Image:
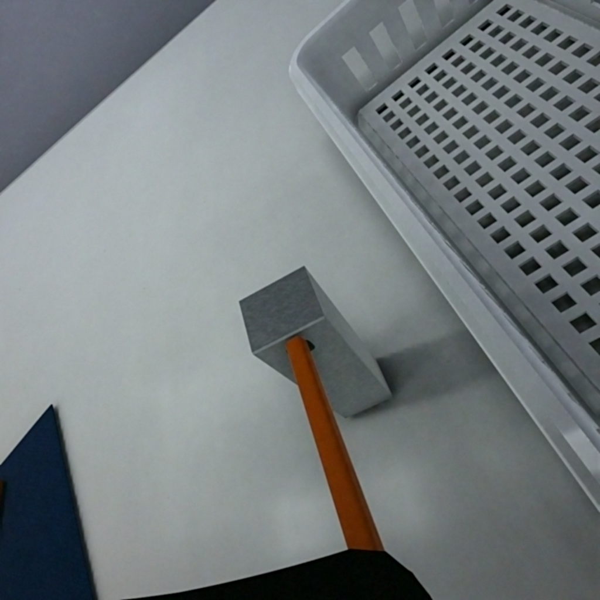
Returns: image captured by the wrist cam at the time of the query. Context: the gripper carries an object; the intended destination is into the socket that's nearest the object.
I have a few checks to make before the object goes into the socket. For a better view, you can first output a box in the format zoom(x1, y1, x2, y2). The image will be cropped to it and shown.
zoom(200, 270, 420, 490)
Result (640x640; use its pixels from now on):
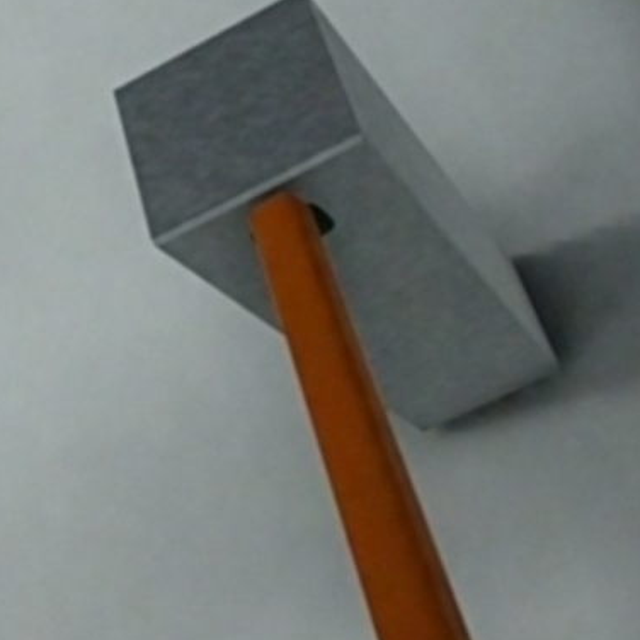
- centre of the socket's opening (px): (293, 230)
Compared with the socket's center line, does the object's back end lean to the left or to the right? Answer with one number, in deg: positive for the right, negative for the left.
0
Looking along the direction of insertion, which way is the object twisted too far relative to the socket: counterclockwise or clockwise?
counterclockwise
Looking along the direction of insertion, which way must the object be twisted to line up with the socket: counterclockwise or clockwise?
clockwise
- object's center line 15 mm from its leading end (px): (340, 391)
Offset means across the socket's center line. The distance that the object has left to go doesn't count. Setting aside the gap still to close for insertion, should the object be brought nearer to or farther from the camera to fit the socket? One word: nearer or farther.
farther
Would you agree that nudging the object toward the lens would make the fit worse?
Yes
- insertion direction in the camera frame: [-0.28, -0.77, 0.58]
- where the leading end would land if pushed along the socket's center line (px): (273, 194)
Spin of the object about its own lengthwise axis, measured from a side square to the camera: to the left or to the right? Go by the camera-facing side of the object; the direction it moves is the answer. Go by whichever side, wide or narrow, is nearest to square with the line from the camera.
left
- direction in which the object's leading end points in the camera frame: [-0.29, -0.76, 0.59]
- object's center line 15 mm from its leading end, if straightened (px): (339, 392)
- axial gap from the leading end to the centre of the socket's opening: 1.2 mm
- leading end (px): (277, 208)
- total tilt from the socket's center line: 1°
